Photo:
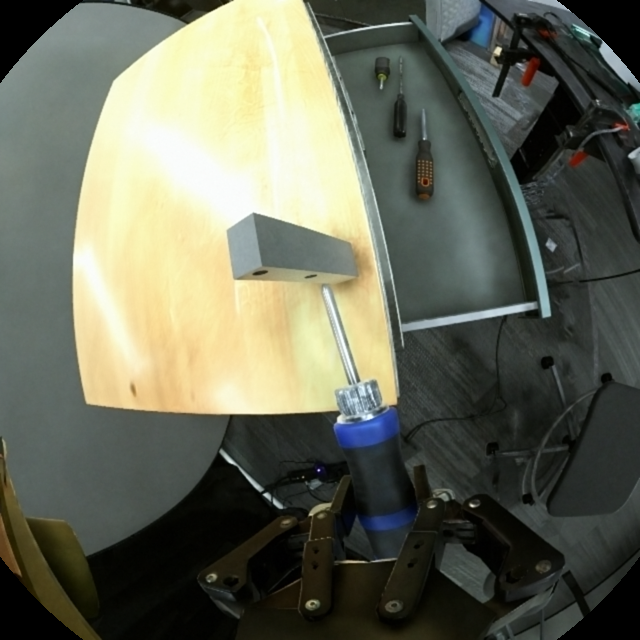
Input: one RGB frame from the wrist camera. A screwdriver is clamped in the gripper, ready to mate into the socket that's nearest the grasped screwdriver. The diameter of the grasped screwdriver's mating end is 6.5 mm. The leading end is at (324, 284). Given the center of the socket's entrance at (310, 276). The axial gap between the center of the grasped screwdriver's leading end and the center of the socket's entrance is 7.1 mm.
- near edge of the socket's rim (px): (310, 275)
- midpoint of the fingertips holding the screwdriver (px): (386, 483)
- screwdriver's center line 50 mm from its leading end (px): (350, 371)
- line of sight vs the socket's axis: 78 degrees
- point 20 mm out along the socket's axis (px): (317, 310)
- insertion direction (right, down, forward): [-0.21, -0.98, 0.04]
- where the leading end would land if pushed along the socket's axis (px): (321, 272)
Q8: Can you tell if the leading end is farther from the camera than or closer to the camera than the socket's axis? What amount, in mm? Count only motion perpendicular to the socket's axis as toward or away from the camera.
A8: Hard to tell from this view: somewhere between 15.0 mm closer and 2.0 mm closer. I'd look again from closer, or from another side.
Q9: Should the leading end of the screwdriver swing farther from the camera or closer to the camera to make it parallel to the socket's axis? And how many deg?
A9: closer, 7 degrees
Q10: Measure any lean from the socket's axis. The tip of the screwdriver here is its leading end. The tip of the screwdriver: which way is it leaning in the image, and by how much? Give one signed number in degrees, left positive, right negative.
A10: 4°
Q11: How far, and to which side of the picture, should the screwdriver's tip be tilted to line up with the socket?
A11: 4° to the right
